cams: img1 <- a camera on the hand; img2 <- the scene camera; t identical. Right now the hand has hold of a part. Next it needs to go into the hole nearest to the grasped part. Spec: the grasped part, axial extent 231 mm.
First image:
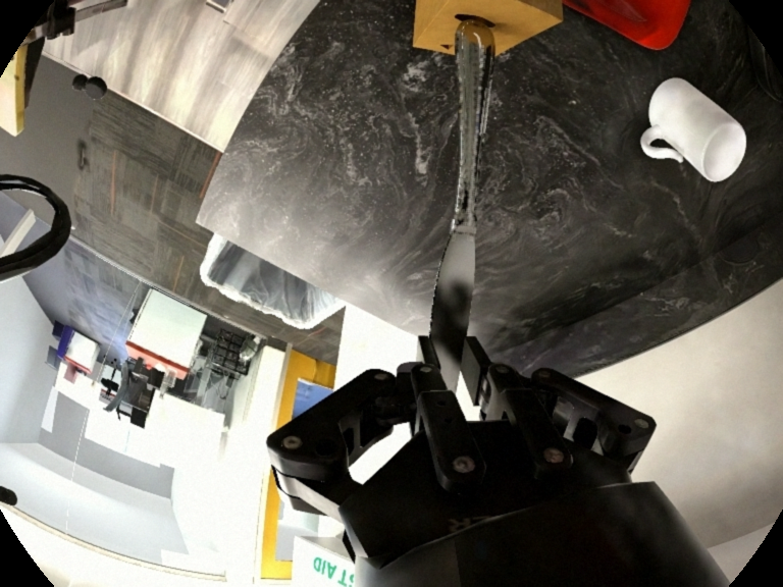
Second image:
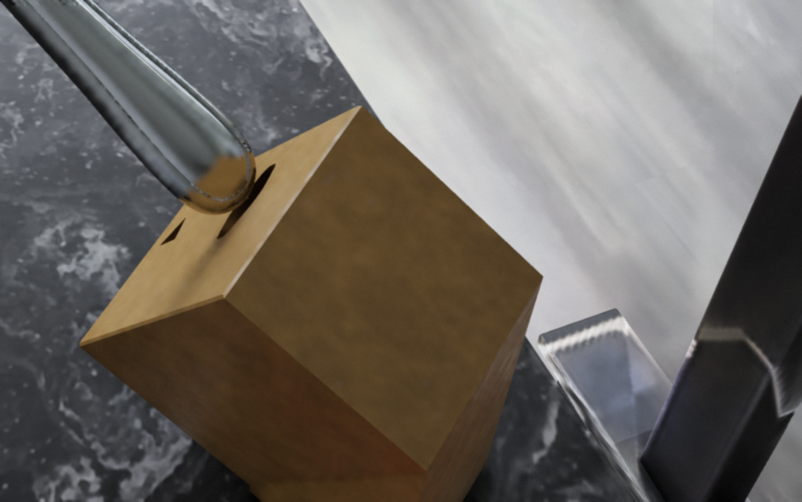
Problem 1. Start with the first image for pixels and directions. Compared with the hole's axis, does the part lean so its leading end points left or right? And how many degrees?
Left, 1 degree
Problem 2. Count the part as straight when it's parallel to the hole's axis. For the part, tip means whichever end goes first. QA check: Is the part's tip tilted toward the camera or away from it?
The tip is tilted 5° away from the camera.
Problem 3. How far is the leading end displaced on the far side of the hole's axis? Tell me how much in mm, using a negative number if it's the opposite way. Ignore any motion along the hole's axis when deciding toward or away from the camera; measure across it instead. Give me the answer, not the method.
0
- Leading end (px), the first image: (475, 21)
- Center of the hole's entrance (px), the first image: (475, 20)
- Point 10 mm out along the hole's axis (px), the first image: (474, 35)
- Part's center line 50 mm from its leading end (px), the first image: (473, 100)
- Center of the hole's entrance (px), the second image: (246, 201)
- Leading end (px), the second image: (244, 199)
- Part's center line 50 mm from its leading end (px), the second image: (82, 38)
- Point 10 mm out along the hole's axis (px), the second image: (213, 171)
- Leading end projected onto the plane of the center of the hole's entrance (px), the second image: (246, 201)
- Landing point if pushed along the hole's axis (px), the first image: (475, 20)
